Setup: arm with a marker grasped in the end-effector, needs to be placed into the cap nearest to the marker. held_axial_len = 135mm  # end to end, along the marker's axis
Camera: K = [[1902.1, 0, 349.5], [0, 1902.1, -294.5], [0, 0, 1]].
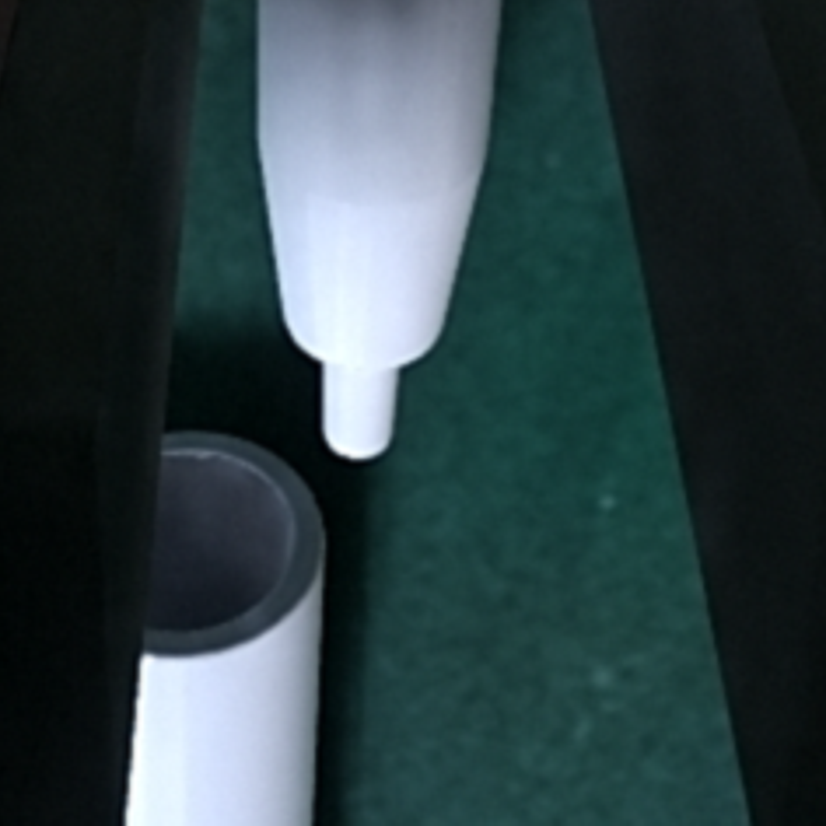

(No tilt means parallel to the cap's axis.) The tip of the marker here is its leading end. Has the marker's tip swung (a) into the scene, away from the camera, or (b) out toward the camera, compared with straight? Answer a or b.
b
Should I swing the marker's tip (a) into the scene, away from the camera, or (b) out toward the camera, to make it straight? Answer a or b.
a
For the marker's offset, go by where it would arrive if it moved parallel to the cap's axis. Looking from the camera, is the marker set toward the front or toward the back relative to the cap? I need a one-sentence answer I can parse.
It is set toward the front.
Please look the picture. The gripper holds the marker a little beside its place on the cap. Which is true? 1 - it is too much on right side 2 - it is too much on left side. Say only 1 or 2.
1
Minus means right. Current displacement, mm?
-9 mm
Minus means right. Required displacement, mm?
9 mm
